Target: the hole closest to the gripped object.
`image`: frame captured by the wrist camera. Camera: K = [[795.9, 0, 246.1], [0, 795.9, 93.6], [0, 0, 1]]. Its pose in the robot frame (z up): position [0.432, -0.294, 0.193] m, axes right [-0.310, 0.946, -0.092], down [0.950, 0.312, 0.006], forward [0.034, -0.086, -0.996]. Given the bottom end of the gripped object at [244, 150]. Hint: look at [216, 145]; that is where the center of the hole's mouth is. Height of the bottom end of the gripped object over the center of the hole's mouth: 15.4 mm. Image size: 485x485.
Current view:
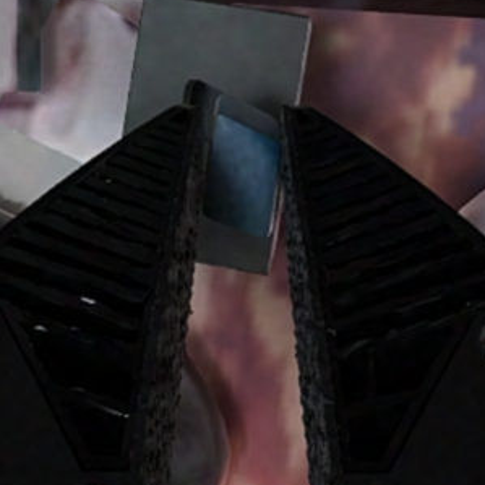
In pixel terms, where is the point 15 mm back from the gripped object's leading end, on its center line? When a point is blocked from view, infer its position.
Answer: [243, 177]
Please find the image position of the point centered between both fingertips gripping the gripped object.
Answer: [242, 119]
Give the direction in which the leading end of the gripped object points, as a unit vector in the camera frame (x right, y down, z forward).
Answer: [0.01, -0.23, 0.97]
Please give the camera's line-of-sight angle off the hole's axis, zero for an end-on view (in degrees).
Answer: 8°
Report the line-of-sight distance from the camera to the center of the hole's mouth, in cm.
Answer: 16.1 cm
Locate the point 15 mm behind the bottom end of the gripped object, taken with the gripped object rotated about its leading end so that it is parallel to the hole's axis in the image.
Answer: [235, 157]
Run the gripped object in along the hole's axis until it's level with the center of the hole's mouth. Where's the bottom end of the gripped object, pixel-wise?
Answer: [251, 144]
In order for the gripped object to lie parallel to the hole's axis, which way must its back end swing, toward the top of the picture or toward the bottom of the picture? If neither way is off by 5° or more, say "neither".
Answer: Up
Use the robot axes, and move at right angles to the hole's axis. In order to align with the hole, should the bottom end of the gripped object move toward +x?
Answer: Yes
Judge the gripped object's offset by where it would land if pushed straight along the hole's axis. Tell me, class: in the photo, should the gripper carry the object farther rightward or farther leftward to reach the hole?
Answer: It should carry it farther leftward.
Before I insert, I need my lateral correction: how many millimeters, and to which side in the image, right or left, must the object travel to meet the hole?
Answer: 7.1 mm, left
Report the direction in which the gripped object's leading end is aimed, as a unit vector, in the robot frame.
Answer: [-0.19, -0.14, -0.97]
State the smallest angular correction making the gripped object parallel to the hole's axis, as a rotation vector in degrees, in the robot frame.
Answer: [8, -11, 0]
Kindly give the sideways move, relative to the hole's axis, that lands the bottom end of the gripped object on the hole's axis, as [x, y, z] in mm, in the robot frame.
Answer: [2.5, -6.6, 0.0]
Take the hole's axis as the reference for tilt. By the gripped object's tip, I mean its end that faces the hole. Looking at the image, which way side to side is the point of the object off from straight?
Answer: Left
